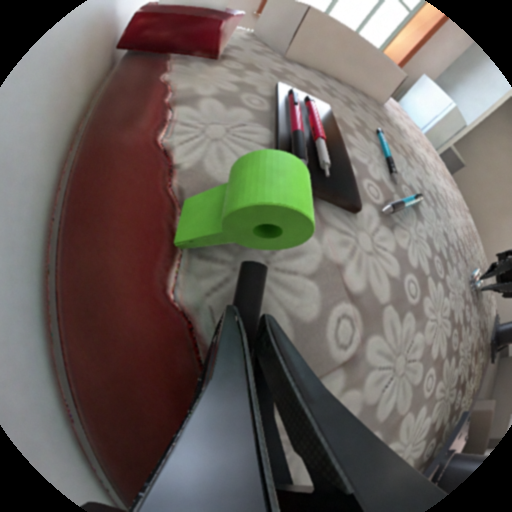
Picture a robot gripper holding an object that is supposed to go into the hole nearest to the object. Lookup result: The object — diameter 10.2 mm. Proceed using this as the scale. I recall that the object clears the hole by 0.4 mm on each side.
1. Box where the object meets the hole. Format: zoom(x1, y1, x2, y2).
zoom(150, 190, 320, 360)
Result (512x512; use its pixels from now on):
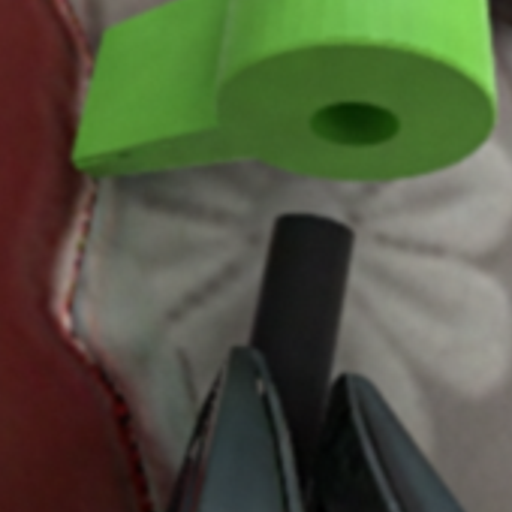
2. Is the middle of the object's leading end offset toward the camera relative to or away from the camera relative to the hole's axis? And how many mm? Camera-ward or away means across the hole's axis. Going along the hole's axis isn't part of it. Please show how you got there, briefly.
Leading end at (314, 229), hole at (354, 125)
Gap along the axis ≈ 11.8 mm
Pushed straight in, it lands at (319, 143)
Its miss has a component of 19.3 px away from the camera
Scale that way ≈ 3.71 px/mm
Offset = 19.3 / 3.71 = 5.2 mm
Answer: away, 5.2 mm
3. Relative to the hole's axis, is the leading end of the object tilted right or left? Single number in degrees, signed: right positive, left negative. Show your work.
Leading end at (314, 229)
20 mm back along its center line: (283, 392)
If it were straight, that would be at (303, 394)
The difference has a component of 20.0 px left
At about 8.8 px/mm, that's 20.0 / 8.8 = 2.3 mm
Its back end leans asin(2.3 / 20) = 7° that way, so its leading end points right
Answer: 7
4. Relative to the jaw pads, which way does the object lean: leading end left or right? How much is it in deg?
0 degrees
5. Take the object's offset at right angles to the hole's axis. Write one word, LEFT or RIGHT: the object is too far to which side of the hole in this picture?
LEFT
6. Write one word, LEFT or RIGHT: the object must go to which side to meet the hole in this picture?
RIGHT
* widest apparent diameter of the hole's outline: 92 px
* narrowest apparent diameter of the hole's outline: 44 px
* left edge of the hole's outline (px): (308, 123)
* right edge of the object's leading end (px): (355, 236)
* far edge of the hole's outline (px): (352, 146)
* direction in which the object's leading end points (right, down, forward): [0.17, -0.91, 0.38]
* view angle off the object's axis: 71 degrees
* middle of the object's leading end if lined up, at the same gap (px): (350, 216)
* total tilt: 7 degrees
